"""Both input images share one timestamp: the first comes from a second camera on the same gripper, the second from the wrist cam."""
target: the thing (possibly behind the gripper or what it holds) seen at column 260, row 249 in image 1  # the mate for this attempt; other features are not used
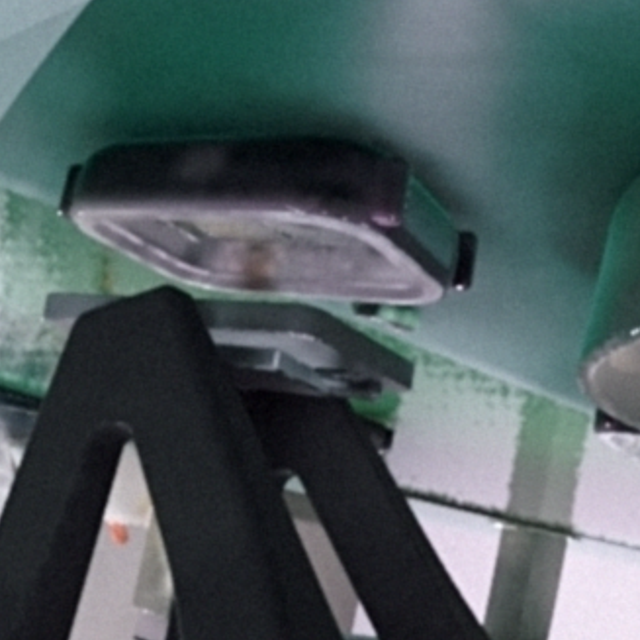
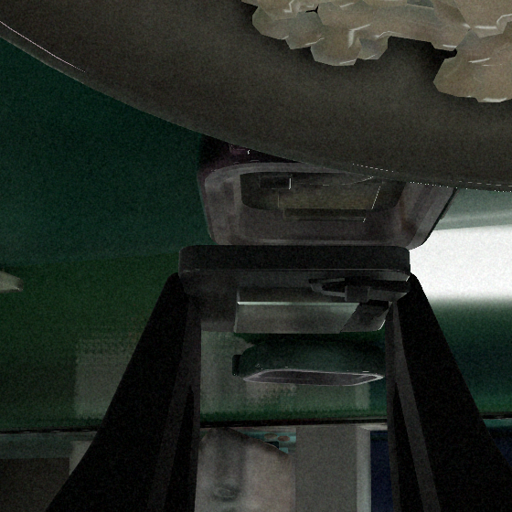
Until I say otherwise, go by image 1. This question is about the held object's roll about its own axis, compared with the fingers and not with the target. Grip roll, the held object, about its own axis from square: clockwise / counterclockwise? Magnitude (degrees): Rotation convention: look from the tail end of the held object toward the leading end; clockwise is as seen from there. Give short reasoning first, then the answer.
Across its leading end, its midline runs from [111, 322] to [375, 338]
Square in the fingers, that would run from [113, 323] to [373, 337]
So it's rolled about 1° clockwise
So: Clockwise, 1°
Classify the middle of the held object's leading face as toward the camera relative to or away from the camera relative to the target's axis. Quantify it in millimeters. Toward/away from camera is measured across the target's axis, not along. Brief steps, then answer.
Image 1: leading end at [232, 329], target at [260, 249]
Image 2: leading end at [292, 282], target at [324, 208]
Let g be the gap along the axis, d the offset away from image 1's camera, and s the offset to the right in image 1
s ≈ -1.4 mm
In image 1 it looks 10.0 mm out along the axis: 0.97 g + 0.26 d = 10.0
In image 2 it looks -4.5 mm across the axis (right is positive): 0.8 d + 0.61 s = -4.5
Solving: g = 11.5 mm, d = -4.6 mm
So: Toward, 4.6 mm
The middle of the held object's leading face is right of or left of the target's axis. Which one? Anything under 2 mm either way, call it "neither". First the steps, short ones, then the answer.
Leading end at [232, 329], target at [260, 249]
Gap along the axis ≈ 11.6 mm
Pushed straight on, it lands at [251, 237]
Its miss has a component of 11.0 px left
Scale that way ≈ 8.04 px/mm
Offset = 11.0 / 8.04 = 1.4 mm
So: neither
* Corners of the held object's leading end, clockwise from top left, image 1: [37, 291], [315, 302], [423, 367], [174, 348]
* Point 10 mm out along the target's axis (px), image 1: [244, 326]
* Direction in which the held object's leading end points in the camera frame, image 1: [0.19, -0.97, 0.18]
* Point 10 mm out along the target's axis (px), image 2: [324, 274]
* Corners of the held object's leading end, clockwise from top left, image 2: [176, 244], [413, 245], [379, 312], [199, 312]
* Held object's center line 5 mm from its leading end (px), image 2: [292, 317]
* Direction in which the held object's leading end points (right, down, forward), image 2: [-0.02, -0.96, 0.27]
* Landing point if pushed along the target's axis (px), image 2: [293, 204]
